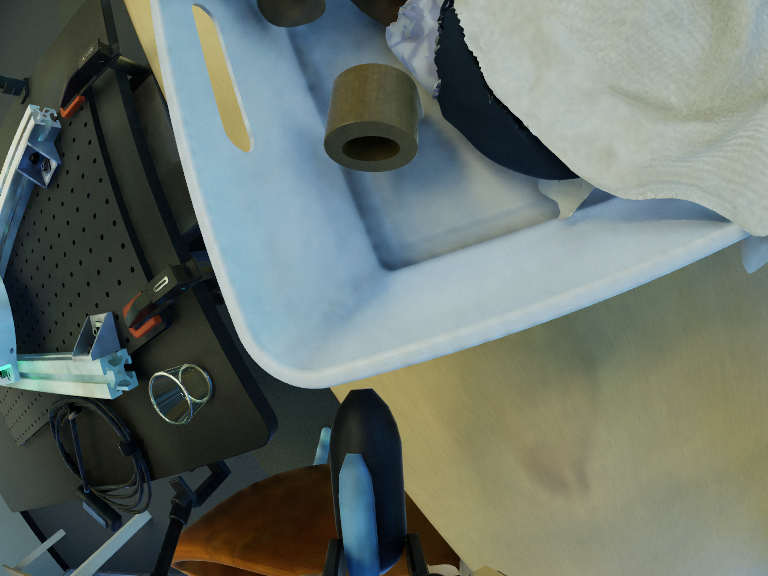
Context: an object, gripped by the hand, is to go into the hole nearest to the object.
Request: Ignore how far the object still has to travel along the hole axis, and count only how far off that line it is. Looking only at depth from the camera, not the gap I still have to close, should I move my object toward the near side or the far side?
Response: Toward the far side.

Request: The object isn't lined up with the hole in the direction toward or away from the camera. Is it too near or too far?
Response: Too near

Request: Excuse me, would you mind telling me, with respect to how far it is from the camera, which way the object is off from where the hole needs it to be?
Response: Too near the camera

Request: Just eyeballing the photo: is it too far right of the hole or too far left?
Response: It's too far right.

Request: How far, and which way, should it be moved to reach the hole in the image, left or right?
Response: 2 mm left

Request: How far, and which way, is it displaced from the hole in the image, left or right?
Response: 2 mm right

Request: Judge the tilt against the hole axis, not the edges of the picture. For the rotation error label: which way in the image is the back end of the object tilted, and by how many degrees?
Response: Right, 6°

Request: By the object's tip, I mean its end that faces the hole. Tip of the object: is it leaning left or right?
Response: Left.

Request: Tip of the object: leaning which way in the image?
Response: Left
